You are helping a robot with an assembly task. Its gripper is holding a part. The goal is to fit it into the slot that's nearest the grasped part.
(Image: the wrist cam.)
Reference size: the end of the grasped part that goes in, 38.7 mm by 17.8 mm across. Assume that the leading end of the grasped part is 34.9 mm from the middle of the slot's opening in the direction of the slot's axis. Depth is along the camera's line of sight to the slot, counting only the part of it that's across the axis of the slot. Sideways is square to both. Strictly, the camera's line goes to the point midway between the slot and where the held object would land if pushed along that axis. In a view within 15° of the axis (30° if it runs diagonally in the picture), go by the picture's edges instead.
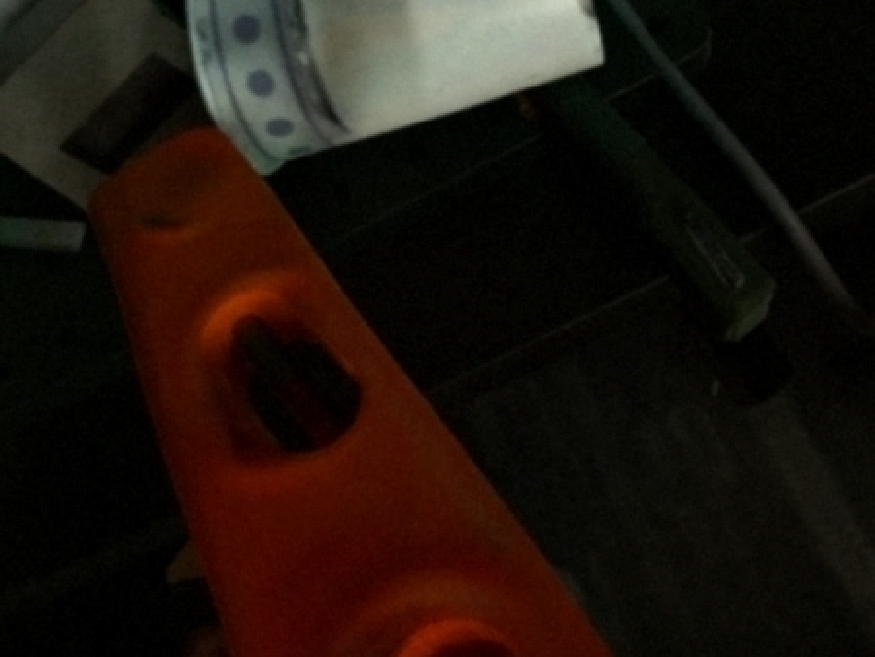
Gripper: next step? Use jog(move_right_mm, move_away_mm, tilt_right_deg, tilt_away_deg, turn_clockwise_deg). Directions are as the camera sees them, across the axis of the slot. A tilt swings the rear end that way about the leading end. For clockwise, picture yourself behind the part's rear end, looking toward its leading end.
jog(-0.3, 0.5, 1, -1, -19)
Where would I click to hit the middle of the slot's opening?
[130, 115]
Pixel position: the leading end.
[164, 173]
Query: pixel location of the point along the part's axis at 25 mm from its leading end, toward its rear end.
[194, 230]
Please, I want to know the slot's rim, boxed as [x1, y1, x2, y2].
[59, 53, 199, 175]
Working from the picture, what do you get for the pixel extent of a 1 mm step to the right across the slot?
3.6
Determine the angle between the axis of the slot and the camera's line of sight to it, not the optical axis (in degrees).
30 degrees
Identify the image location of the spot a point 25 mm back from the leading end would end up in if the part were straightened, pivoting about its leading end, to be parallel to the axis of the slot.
[194, 228]
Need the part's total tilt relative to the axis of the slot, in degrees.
1 degree
